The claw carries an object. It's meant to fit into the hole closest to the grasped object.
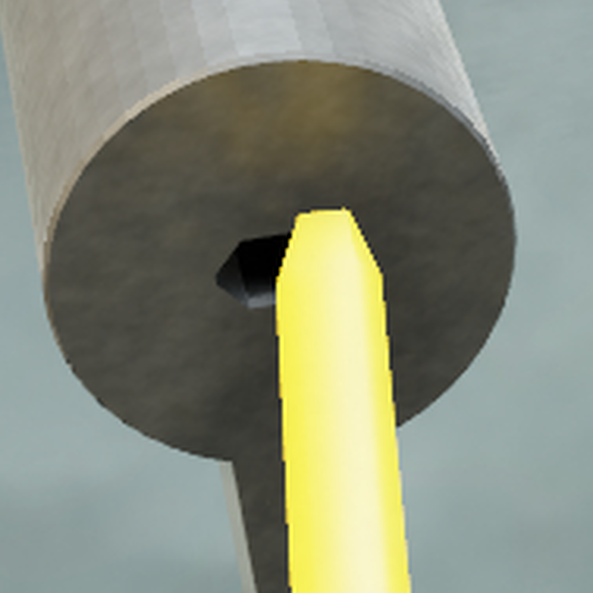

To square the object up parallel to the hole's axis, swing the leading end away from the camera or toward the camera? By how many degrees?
0°

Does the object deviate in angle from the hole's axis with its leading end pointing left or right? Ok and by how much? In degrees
Right, 6°

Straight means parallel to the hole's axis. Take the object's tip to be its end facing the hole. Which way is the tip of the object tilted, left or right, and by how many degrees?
Right, 6 degrees

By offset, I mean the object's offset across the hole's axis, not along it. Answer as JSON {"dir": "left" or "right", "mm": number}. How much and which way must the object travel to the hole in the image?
{"dir": "left", "mm": 3.6}

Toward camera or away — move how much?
5.6 mm away from the camera.

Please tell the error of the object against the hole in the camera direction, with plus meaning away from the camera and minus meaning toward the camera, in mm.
-5.6 mm

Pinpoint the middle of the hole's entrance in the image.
(281, 269)

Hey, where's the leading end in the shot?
(323, 215)

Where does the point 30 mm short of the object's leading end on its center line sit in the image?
(343, 490)

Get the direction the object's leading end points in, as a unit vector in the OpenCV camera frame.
[0.00, -0.58, 0.81]

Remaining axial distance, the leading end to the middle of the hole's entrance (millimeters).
4.1 mm

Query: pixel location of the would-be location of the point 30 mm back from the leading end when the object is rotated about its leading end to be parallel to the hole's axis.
(399, 476)

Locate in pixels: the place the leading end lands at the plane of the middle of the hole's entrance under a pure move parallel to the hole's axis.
(314, 183)

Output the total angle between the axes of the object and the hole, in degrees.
6°
